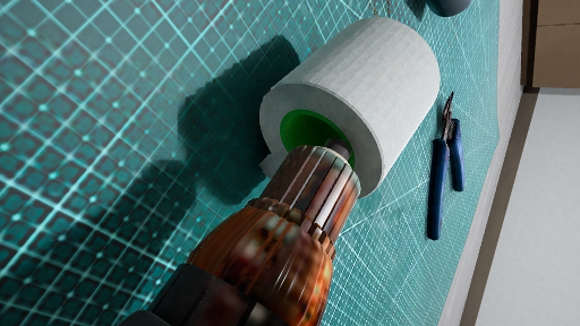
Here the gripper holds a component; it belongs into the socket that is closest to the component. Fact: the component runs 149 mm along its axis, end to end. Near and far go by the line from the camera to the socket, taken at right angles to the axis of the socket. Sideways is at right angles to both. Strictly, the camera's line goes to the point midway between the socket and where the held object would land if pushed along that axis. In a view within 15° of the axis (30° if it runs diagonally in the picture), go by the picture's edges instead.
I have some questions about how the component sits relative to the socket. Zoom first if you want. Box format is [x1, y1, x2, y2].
[140, 0, 460, 320]
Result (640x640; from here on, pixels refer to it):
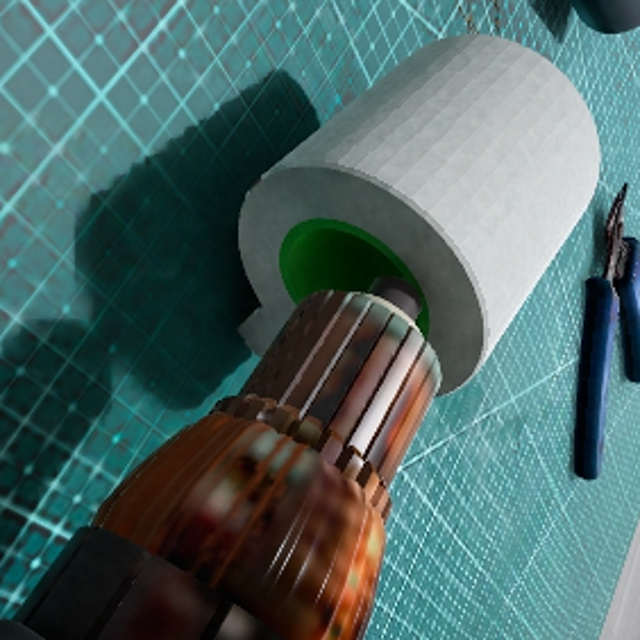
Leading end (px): (398, 292)
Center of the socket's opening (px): (350, 294)
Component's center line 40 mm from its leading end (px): (225, 580)
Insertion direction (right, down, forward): [0.57, -0.61, 0.55]
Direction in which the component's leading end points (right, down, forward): [0.49, -0.73, 0.48]
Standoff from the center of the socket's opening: 1.2 mm
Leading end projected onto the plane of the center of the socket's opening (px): (403, 287)
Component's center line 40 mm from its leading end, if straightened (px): (188, 542)
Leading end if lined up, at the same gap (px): (345, 299)

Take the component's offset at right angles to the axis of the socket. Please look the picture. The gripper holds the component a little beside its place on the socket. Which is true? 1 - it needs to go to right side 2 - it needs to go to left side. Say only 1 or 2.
2

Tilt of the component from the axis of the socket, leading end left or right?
Left

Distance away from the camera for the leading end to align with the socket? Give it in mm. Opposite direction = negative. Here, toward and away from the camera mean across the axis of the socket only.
8.1

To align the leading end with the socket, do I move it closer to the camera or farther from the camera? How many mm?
Farther, 8.1 mm

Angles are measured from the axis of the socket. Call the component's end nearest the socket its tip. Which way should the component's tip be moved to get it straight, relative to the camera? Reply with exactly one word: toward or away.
away
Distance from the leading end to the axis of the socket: 9.4 mm
